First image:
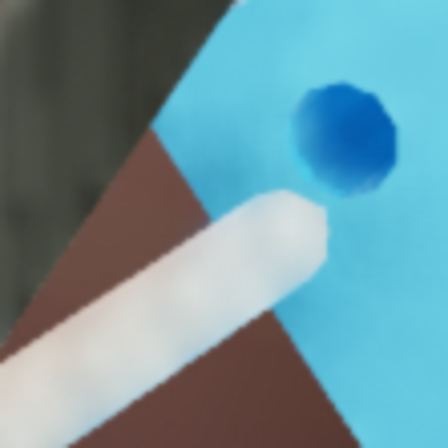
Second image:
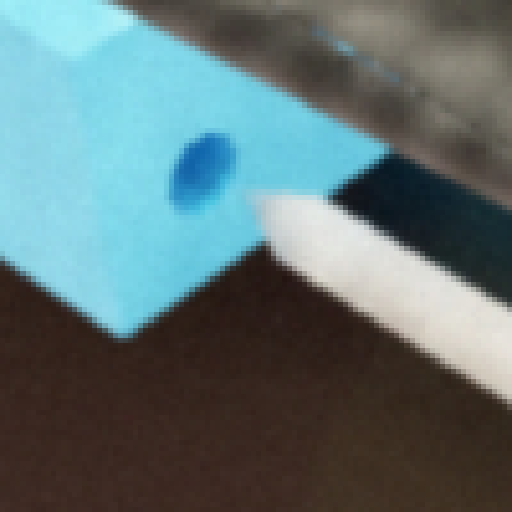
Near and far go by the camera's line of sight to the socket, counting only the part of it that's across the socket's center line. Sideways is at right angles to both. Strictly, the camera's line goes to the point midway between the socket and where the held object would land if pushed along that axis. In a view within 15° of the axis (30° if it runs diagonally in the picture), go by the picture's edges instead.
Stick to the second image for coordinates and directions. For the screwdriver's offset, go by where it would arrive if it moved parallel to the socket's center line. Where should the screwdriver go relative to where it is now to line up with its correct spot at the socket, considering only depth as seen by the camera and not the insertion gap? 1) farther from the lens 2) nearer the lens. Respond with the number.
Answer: 2
